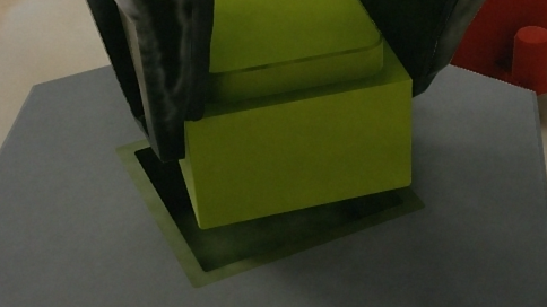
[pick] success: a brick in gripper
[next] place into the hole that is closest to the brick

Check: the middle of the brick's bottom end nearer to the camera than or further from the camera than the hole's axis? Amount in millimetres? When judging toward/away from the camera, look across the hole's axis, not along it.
further, 1.2 mm

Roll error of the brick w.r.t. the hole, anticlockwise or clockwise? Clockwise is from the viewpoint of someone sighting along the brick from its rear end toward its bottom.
clockwise

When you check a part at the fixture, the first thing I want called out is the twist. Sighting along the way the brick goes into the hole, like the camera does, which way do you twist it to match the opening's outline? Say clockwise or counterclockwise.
counterclockwise

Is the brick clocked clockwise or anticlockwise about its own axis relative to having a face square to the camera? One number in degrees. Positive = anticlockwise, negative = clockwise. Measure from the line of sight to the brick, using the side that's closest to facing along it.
12
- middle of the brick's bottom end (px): [281, 147]
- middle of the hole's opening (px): [265, 176]
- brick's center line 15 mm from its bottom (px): [275, 65]
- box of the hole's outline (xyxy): [133, 97, 405, 273]
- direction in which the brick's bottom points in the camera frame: [0.00, 0.80, 0.60]
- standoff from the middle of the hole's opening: 4.5 mm
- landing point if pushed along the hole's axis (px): [283, 170]
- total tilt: 1 deg
